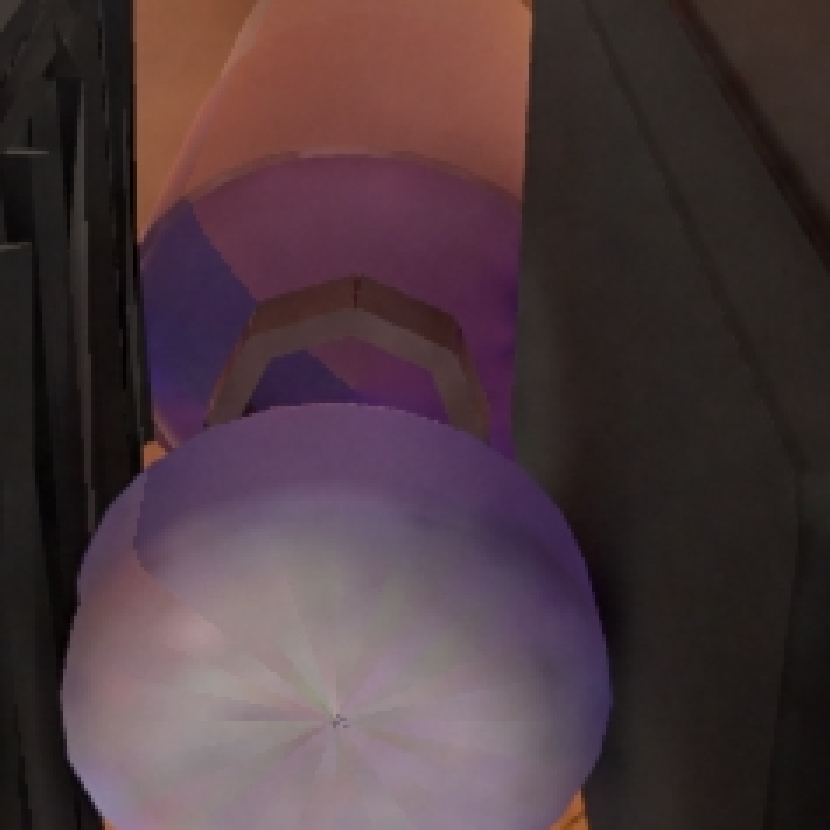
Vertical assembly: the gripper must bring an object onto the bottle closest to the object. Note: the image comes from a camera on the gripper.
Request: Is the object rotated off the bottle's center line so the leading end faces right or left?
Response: left

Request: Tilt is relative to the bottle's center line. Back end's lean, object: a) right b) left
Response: a

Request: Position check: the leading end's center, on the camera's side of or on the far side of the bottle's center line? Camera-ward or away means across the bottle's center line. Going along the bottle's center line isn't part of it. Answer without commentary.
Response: camera's side

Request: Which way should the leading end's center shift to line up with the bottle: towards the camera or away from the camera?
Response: away

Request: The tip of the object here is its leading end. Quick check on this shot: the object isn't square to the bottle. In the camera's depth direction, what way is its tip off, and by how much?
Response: Away from the camera, 4°

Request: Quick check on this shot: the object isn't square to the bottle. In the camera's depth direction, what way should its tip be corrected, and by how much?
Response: Toward the camera, 4°

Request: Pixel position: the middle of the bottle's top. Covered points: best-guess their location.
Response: (347, 436)

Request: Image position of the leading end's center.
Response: (335, 596)

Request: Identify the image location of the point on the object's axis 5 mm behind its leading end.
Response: (336, 677)

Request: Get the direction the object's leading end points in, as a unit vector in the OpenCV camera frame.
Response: [-0.04, -0.28, 0.96]

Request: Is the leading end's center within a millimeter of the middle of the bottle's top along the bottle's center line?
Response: no

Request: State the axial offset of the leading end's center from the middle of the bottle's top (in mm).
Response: 21.0 mm

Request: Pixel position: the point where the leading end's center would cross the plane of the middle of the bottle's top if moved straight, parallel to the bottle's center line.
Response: (370, 330)
